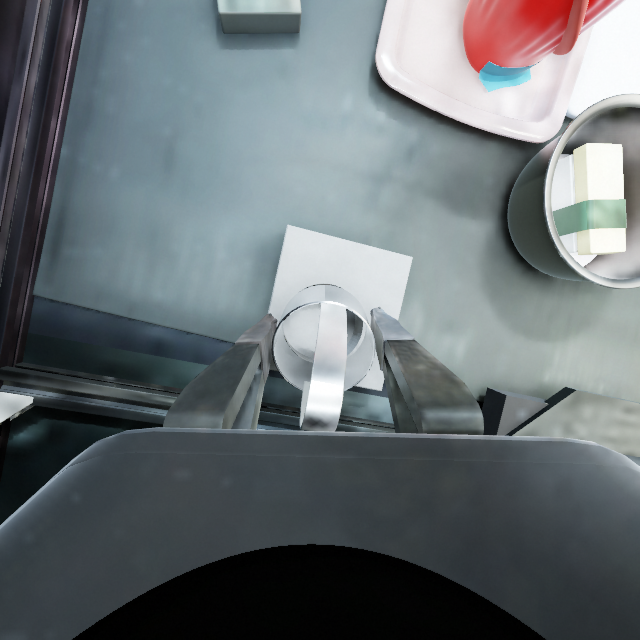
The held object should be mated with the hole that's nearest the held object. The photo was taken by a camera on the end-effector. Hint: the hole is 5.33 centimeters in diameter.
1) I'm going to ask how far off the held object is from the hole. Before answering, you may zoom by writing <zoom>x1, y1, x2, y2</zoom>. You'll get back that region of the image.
<zoom>210, 260, 420, 470</zoom>
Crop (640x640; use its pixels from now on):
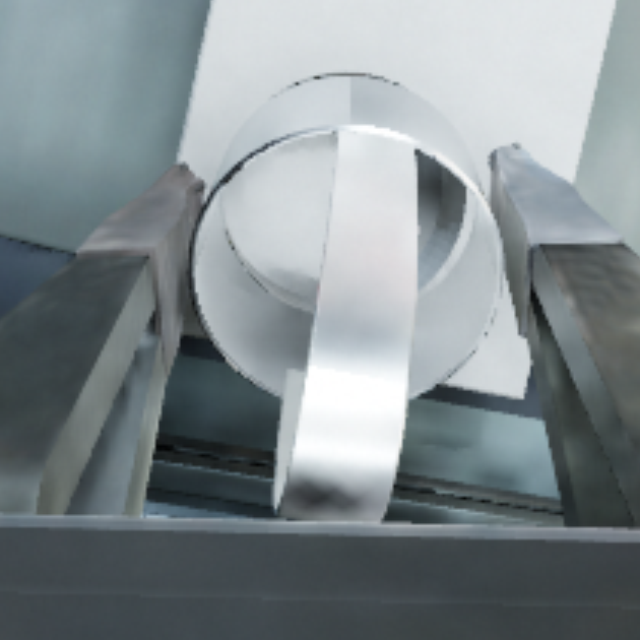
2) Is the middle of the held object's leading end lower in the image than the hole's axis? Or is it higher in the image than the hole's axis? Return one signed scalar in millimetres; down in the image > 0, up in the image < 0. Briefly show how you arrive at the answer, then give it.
Leading end at (347,204), hole at (346,195)
Gap along the axis ≈ 27.2 mm
Pushed straight in, it lands at (329,193)
Its miss has a component of 2.2 px up in the image
Scale that way ≈ 4.6 px/mm
Offset = 2.2 / 4.6 = 0.5 mm
=> -0.5
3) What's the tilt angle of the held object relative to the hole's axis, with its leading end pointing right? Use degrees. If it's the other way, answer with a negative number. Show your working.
Leading end at (347,204)
50 mm back along its center line: (343,335)
If it were straight, that would be at (399,235)
The difference has a component of 52.5 px left
At about 7.05 px/mm, that's 52.5 / 7.05 = 7.4 mm
Its tail end leans asin(7.4 / 50) = 9° that way, so its leading end points right
=> 9
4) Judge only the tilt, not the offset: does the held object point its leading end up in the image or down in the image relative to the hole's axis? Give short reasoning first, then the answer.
Leading end at (347,204)
50 mm back along its center line: (343,335)
If it were straight, that would be at (399,235)
The difference has a component of 101.7 px down in the image
At about 7.08 px/mm, that's 101.7 / 7.08 = 14.4 mm
Its tail end leans asin(14.4 / 50) = 17° that way, so its leading end points up in the image
=> up
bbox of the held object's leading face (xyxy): [215, 75, 479, 321]
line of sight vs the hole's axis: 9 degrees
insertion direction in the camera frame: [-0.13, -0.06, 0.99]
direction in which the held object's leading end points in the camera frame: [0.02, -0.35, 0.94]
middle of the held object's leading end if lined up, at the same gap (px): (367,206)
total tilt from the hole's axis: 19 degrees
